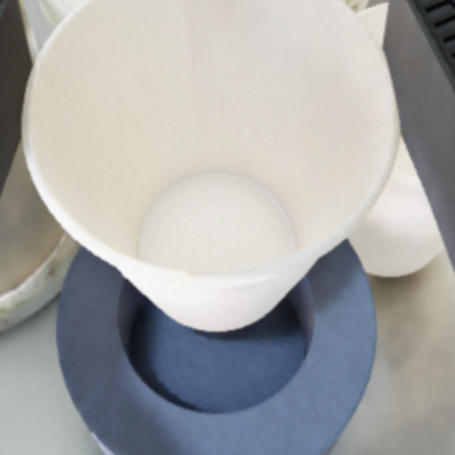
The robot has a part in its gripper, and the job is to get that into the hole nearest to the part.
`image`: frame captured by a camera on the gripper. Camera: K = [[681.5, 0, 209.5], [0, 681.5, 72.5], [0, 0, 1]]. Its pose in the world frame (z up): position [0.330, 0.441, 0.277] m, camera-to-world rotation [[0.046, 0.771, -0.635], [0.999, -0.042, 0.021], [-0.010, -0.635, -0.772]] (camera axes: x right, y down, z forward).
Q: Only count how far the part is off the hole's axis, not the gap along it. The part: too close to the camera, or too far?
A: Too far

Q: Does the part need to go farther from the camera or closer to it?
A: Closer to the camera, by 17.3 mm.

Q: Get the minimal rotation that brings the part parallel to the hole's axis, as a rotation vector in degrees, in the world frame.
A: [-1, -6, 0]

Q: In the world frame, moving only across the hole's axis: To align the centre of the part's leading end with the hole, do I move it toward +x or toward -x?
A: +x

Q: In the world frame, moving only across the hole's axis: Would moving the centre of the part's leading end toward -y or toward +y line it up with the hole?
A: -y

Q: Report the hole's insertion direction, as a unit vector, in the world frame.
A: [0.00, 0.00, -1.00]

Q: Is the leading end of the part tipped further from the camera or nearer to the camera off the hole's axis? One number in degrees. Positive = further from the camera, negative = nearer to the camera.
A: +6
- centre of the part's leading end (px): (216, 250)
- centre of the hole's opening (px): (216, 306)
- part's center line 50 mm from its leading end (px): (214, 189)
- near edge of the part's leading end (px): (217, 332)
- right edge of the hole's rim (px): (314, 306)
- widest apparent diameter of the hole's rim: 197 px
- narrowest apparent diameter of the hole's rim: 195 px
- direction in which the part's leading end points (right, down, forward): [0.02, 0.55, 0.84]
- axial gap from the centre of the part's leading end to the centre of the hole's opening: 4.4 mm
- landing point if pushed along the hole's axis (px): (216, 256)
